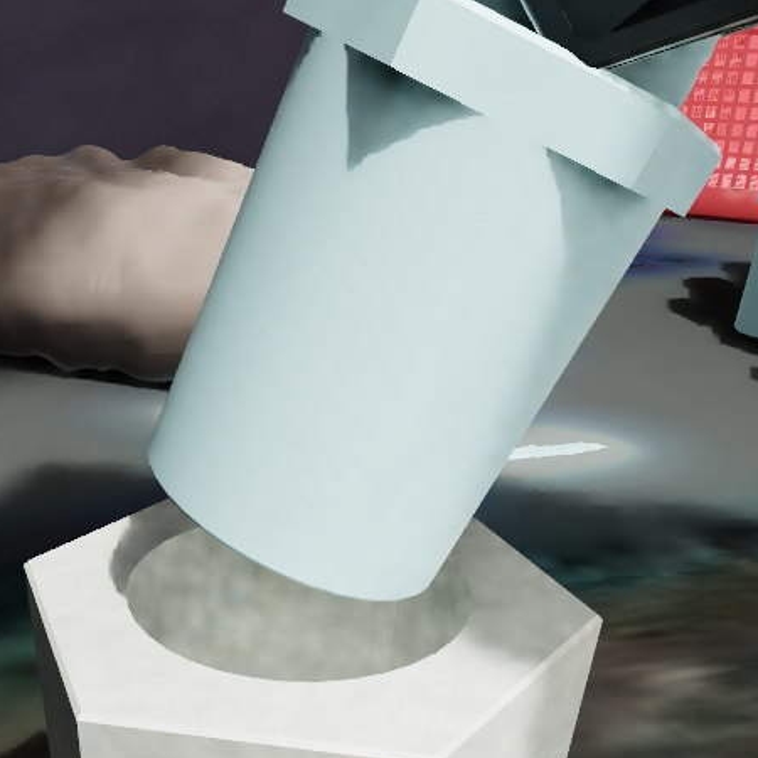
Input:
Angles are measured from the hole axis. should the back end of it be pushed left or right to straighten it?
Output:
left

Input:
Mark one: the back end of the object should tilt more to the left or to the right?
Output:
left

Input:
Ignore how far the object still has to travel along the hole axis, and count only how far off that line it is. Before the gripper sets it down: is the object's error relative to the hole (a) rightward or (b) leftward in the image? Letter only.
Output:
b
